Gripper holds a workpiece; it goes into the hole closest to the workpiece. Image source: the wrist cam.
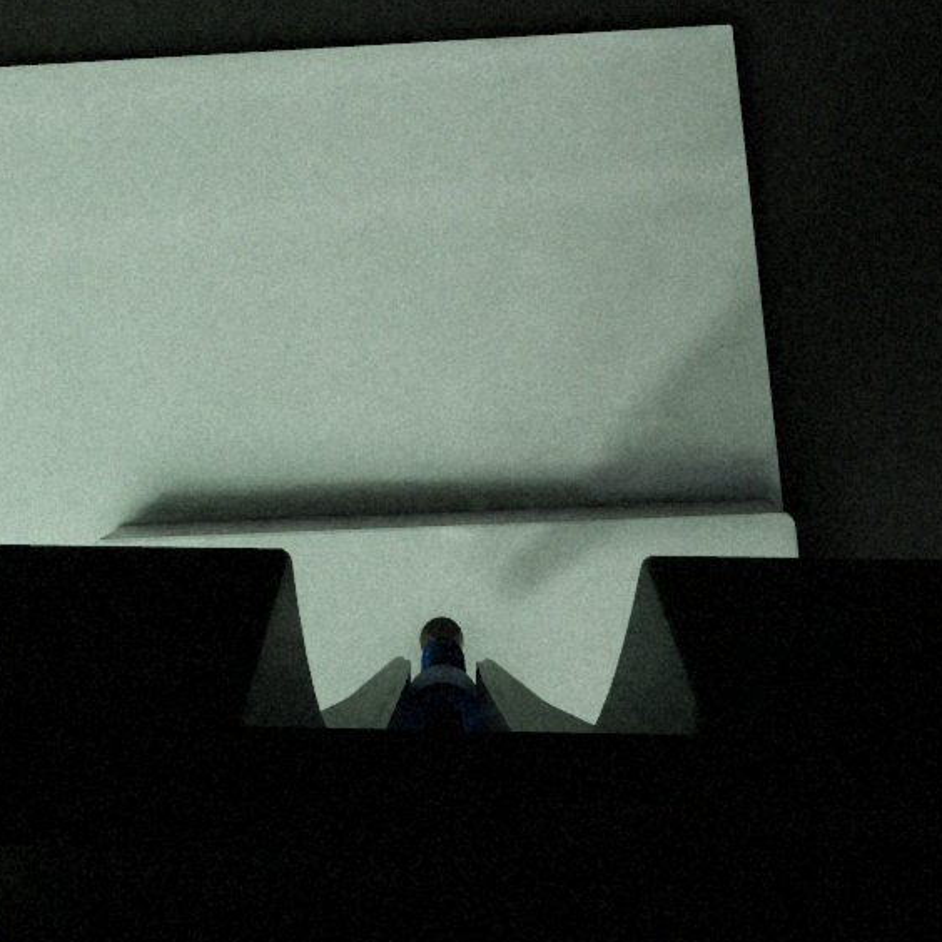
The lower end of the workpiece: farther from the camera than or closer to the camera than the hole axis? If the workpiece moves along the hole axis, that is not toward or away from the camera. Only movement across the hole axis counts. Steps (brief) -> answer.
Leading end at (442, 659), hole at (441, 640)
Gap along the axis ≈ 17.6 mm
Pushed straight in, it lands at (443, 629)
Its miss has a component of 10.8 px closer to the camera
Scale that way ≈ 5.1 px/mm
Offset = 10.8 / 5.1 = 2.1 mm
So: Closer
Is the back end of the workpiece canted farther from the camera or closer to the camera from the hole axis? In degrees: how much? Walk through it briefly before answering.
If it were straight, the workpiece would be seen about 19° from end-on
It's seen about 19° from end-on
Its back end leans 19 - 19 = 0°
So: 0 degrees
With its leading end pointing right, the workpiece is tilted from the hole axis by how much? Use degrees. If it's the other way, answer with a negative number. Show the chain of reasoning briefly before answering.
Leading end at (442, 659)
20 mm back along its center line: (442, 702)
If it were straight, that would be at (441, 702)
The difference has a component of 0.7 px right
At about 6.02 px/mm, that's 0.7 / 6.02 = 0.1 mm
Its back end leans asin(0.1 / 20) = 0° that way
So: 0
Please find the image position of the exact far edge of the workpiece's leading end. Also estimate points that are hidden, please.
(442, 683)
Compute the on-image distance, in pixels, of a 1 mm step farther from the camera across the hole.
5.1
